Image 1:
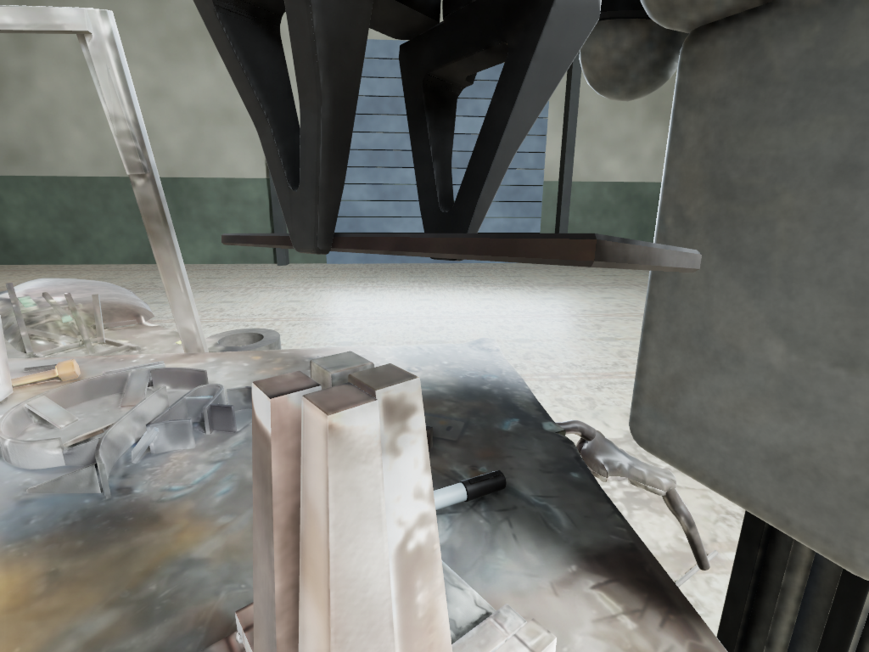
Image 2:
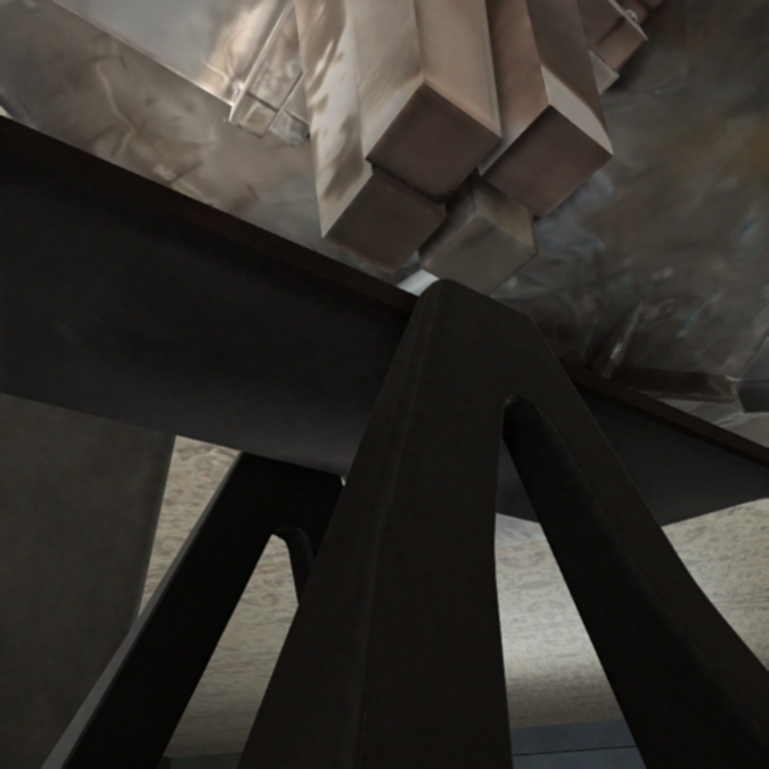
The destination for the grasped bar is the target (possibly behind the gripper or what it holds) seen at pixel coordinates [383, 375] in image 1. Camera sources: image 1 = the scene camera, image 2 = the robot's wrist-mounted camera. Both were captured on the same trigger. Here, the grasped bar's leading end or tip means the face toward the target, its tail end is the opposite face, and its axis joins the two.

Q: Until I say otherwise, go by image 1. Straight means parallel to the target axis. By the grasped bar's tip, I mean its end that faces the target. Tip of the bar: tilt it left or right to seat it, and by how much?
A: Right by 4°

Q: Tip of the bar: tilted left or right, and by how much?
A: Left by 4°

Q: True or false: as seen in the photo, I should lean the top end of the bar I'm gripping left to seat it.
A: True

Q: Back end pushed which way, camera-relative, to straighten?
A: Toward the camera.

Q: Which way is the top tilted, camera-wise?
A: Away from the camera.

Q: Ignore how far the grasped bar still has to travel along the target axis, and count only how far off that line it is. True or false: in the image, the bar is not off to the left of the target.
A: True

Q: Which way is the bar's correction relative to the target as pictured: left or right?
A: Left

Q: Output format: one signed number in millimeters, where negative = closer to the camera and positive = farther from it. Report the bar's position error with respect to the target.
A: -2

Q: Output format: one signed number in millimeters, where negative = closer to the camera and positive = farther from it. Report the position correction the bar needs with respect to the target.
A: 2
